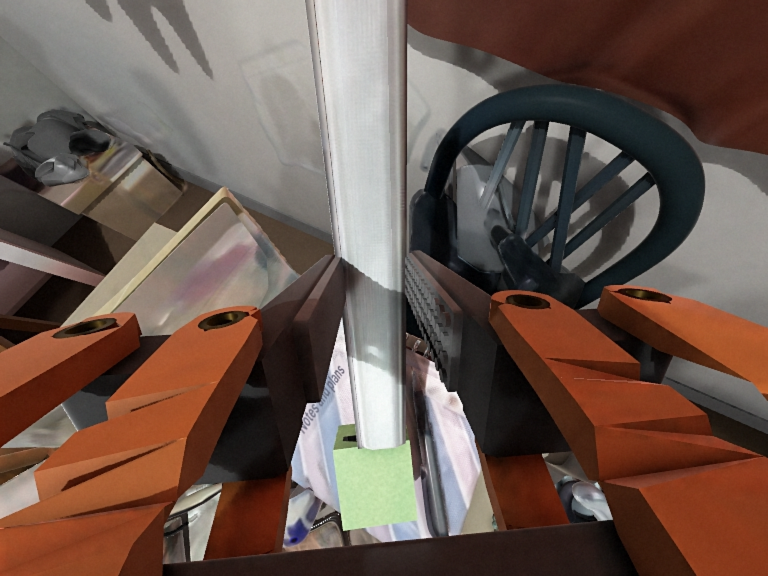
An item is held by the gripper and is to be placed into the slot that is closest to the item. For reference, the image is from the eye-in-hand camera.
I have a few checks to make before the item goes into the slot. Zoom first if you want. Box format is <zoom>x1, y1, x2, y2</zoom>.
<zoom>260, 210, 530, 480</zoom>
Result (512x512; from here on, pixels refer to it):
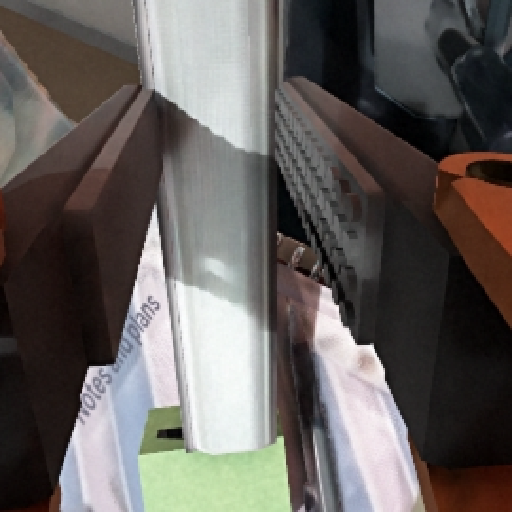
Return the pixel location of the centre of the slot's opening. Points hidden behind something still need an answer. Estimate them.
(210, 429)
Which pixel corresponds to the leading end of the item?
(231, 448)
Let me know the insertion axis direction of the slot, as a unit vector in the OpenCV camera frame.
[0.10, 0.99, 0.09]
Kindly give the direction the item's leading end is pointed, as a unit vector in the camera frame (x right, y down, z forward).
[0.03, 0.92, 0.40]
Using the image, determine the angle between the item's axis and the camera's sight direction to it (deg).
33.1
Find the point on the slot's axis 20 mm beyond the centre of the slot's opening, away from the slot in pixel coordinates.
(204, 378)
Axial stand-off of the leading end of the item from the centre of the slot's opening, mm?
3 mm
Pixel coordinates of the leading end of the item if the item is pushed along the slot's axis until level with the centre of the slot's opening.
(232, 456)
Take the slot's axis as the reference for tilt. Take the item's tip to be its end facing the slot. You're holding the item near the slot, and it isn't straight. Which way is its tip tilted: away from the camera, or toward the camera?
away
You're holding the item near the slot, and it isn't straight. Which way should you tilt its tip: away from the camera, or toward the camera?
toward
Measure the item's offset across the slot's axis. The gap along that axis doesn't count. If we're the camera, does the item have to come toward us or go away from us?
away from us
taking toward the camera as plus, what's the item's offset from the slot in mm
+15 mm
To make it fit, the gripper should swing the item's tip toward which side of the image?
Right
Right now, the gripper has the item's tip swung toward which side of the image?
Left
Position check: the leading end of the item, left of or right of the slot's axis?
Right
